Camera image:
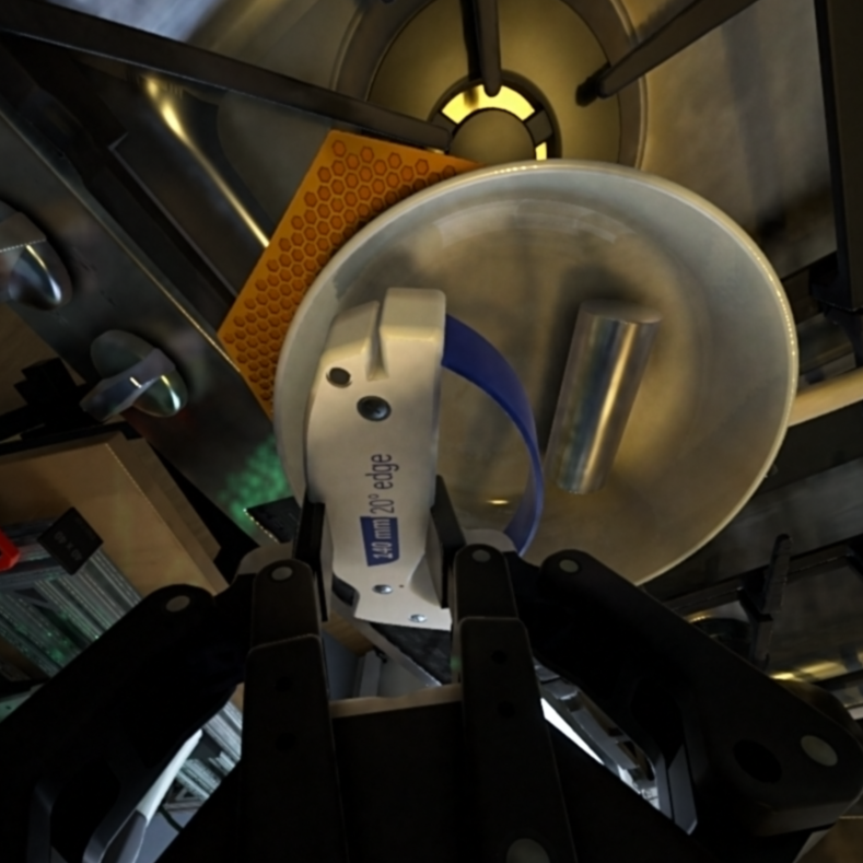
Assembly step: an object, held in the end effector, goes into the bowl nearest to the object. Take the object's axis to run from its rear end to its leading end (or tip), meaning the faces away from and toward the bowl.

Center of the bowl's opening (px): (523, 459)
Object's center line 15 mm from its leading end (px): (424, 535)
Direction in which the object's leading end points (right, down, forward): [0.03, -0.78, 0.63]
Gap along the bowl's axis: 20 mm
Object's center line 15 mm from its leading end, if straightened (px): (425, 527)
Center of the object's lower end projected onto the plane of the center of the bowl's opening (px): (429, 460)
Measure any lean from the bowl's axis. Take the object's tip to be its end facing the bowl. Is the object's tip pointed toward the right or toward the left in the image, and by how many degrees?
Toward the right, 2°
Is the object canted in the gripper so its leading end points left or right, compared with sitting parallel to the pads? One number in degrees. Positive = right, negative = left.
+10
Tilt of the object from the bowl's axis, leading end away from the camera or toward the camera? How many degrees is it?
Toward, 14°
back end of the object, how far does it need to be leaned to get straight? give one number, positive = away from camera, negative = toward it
-14°
